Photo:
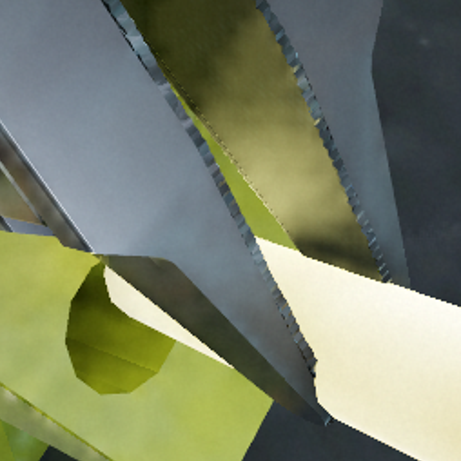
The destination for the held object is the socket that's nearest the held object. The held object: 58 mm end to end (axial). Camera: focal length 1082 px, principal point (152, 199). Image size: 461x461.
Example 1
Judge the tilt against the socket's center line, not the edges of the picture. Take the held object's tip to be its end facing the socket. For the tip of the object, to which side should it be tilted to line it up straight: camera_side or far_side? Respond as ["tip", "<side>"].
["tip", "camera_side"]
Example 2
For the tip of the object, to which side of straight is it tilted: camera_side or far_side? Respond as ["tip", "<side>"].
["tip", "far_side"]
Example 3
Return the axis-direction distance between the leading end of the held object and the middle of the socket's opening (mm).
7.0 mm
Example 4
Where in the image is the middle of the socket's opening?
(126, 321)
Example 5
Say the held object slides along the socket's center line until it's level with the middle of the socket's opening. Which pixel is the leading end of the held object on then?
(115, 252)
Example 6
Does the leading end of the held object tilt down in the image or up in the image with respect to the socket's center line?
Up
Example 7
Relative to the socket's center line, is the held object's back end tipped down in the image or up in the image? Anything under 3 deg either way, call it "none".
Down
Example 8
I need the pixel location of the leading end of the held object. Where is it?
(152, 262)
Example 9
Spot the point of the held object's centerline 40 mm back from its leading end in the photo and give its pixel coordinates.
(413, 371)
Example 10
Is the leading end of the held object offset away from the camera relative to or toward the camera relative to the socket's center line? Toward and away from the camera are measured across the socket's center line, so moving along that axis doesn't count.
Toward
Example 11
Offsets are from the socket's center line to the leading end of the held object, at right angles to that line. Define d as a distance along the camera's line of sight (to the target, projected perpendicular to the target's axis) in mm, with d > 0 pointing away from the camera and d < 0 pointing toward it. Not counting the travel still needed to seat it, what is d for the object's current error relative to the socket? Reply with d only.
-5.3
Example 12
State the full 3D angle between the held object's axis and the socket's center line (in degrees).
5 deg
